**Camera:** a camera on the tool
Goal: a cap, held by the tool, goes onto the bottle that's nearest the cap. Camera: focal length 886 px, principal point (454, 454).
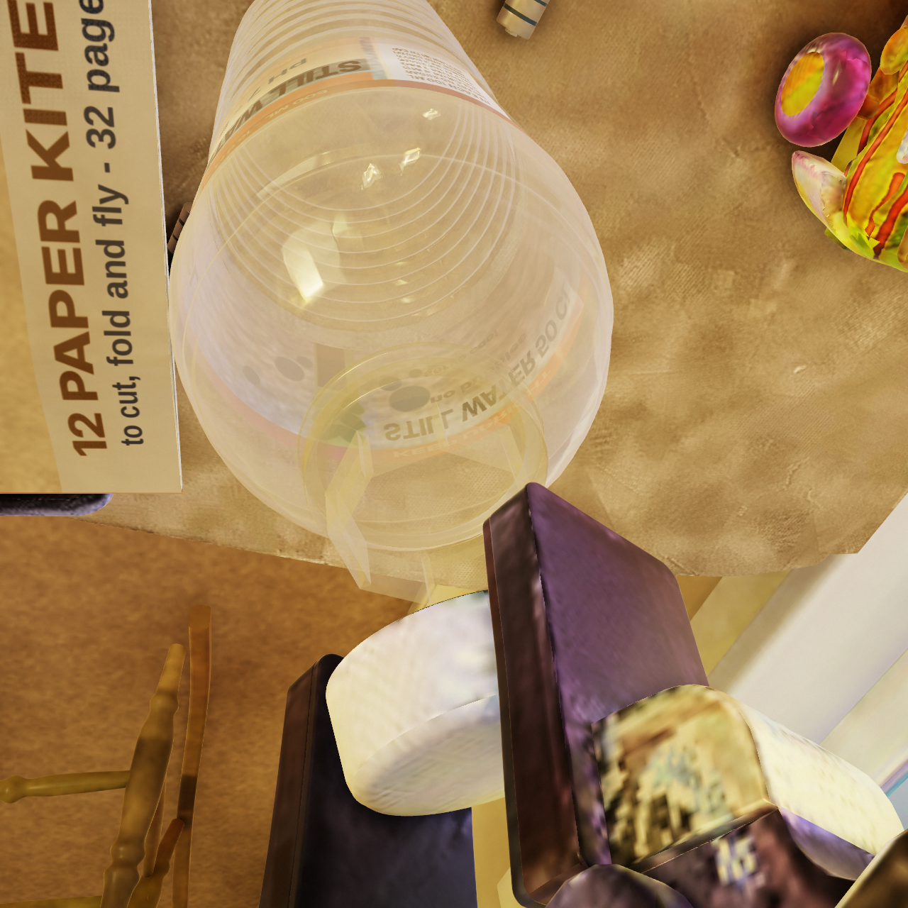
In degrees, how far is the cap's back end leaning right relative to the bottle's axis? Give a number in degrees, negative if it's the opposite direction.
+6
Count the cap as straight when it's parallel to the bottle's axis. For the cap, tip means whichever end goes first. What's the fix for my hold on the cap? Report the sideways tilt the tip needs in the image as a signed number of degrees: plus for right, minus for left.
6°
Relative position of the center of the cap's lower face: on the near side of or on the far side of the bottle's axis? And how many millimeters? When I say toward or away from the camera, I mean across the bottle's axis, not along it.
far side, 8 mm
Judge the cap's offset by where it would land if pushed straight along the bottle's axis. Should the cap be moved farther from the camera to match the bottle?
No
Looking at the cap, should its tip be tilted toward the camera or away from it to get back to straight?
away
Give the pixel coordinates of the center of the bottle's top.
(438, 529)
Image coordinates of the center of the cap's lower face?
(463, 661)
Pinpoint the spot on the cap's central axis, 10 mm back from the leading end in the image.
(493, 752)
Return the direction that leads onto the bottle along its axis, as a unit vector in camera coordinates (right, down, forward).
[-0.15, -0.59, 0.79]
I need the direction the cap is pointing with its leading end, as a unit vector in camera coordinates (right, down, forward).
[-0.28, -0.76, 0.59]
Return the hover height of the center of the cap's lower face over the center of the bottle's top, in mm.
12 mm
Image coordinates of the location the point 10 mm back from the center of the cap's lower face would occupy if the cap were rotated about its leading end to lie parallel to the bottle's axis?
(480, 742)
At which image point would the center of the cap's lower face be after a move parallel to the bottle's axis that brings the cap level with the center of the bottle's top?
(446, 579)
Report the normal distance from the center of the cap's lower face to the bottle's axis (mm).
8 mm
